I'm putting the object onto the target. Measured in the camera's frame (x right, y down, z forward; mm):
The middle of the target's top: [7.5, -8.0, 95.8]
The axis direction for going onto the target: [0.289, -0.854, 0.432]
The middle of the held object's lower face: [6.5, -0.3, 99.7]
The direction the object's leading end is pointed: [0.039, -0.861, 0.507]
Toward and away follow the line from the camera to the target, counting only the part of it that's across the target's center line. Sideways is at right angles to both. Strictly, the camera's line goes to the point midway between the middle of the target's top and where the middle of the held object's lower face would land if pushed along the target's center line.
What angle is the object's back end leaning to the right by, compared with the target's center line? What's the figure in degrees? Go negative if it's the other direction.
14
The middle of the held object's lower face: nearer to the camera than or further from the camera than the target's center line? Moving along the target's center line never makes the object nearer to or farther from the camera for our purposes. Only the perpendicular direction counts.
further
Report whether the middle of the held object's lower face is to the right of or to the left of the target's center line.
right
